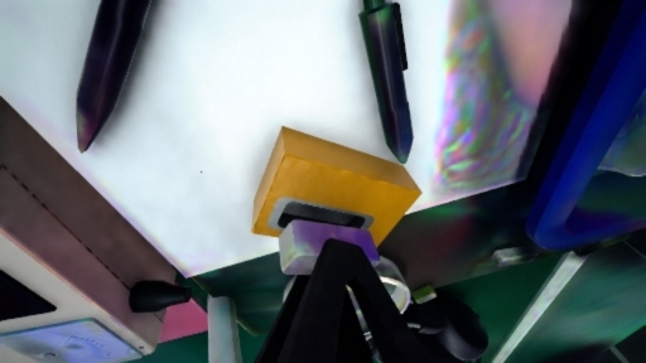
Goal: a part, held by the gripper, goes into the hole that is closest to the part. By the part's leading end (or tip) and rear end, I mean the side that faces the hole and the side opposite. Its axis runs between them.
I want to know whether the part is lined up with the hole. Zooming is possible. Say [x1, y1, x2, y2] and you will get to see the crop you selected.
[240, 120, 410, 290]
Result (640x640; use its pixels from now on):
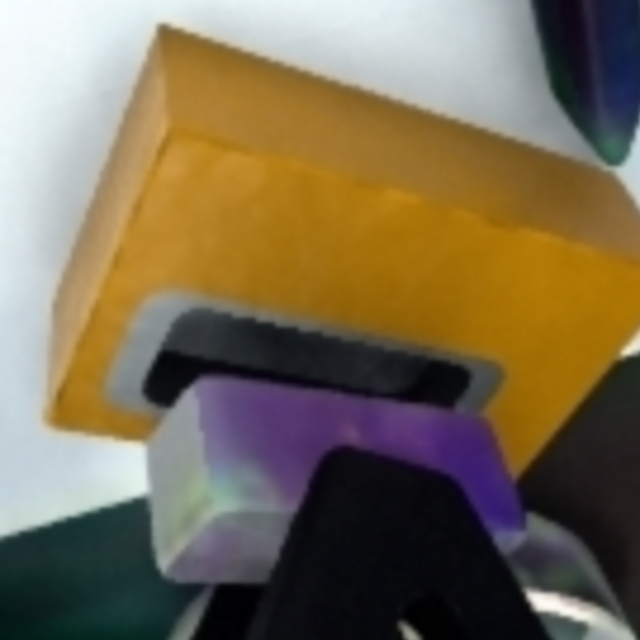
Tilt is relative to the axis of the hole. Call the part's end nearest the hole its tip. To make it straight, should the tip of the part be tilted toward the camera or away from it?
The tip should be tilted 9° away from the camera.
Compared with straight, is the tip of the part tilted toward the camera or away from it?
The tip is tilted 9° toward the camera.
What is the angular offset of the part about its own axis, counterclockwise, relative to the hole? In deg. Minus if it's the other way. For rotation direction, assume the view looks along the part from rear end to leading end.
-4
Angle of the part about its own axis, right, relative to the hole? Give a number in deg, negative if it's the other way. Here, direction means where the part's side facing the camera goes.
4
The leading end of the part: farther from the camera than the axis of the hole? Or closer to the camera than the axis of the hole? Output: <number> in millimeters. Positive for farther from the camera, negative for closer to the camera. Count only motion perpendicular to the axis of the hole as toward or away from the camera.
-4
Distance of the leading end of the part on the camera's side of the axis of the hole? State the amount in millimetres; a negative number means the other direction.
4
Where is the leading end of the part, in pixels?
(323, 421)
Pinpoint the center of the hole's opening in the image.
(312, 385)
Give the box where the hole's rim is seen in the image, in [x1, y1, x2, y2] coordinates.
[134, 303, 481, 452]
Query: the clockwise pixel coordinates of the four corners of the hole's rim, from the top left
(181, 303), (481, 369), (421, 452), (134, 402)
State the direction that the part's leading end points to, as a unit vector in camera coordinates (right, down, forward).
[-0.20, -0.73, 0.66]
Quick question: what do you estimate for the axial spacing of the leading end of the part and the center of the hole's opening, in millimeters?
9 mm
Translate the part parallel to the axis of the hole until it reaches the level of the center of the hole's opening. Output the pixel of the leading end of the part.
(309, 359)
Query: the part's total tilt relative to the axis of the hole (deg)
9°
